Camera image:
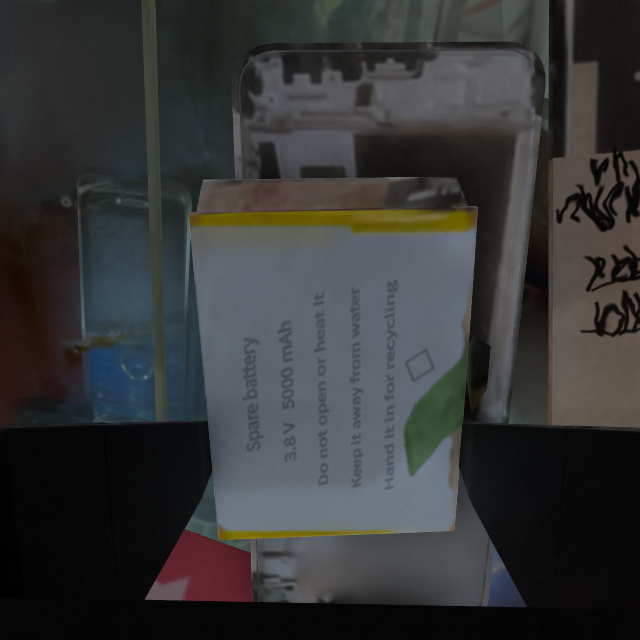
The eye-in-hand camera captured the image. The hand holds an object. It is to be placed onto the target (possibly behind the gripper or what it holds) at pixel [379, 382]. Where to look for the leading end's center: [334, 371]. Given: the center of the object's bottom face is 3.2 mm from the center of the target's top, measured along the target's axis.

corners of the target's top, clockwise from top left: [227, 38], [553, 40], [488, 628], [252, 631]
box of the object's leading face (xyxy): [188, 174, 476, 529]
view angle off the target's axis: 24 degrees
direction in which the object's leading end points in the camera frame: [-0.01, -0.32, 0.95]
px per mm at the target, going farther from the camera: 3.8
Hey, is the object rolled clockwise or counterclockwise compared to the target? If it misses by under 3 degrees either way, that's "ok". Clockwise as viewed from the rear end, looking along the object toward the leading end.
ok
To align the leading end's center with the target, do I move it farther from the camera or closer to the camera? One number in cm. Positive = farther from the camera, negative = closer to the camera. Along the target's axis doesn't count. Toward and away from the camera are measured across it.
+0.65
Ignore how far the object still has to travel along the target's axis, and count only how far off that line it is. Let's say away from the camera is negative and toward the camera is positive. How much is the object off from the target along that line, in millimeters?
+6.5 mm
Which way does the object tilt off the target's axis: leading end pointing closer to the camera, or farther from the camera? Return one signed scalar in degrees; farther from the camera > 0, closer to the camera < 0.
-2
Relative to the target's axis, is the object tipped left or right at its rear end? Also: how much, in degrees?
left, 1 degree
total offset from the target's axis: 1.19 cm
